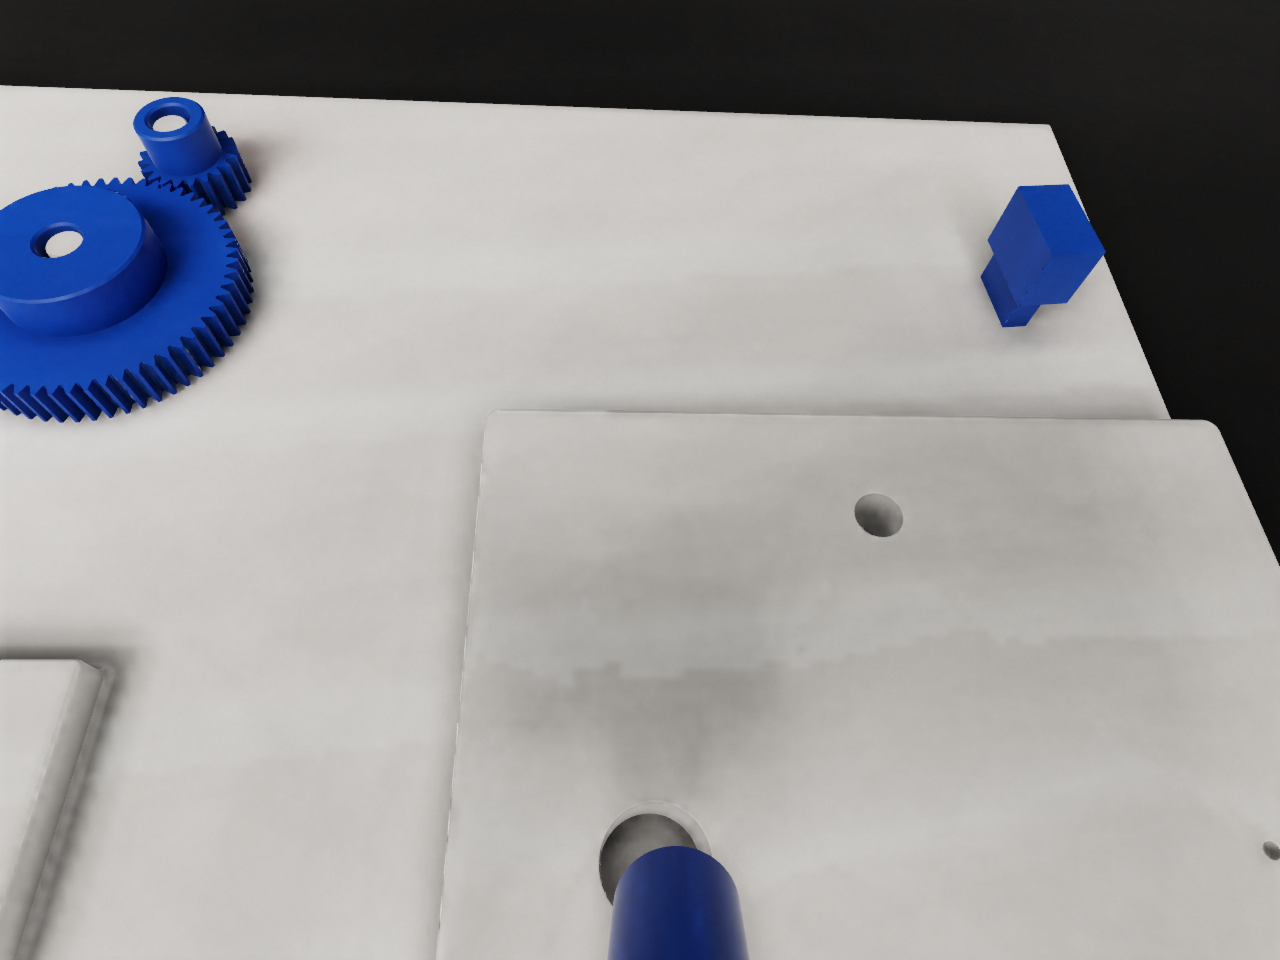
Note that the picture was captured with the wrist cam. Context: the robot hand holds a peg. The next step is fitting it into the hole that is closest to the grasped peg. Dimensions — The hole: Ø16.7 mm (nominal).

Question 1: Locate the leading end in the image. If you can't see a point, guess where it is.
[676, 906]
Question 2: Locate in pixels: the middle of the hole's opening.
[655, 862]
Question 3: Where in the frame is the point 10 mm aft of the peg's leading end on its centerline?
[678, 955]
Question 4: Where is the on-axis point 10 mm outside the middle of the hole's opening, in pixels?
[661, 857]
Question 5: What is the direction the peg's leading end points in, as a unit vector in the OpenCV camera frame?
[0.03, -0.03, 1.00]
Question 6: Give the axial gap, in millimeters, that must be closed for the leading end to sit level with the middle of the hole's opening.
Unclear when looking along the axis: probably 10 to 24 mm. A side view would settle it.
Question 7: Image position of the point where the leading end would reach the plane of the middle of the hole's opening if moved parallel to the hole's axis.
[665, 908]
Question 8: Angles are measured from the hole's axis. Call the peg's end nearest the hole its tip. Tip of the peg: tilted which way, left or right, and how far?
4° to the right
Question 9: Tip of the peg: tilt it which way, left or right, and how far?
4° to the left
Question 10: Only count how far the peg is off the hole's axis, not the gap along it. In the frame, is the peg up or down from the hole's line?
It's down from the line in the frame.
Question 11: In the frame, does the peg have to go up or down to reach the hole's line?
It has to go up in the frame.
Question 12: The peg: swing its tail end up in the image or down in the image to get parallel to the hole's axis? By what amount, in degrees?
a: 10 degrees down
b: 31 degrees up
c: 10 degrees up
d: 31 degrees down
b
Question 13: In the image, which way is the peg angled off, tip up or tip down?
Tip up
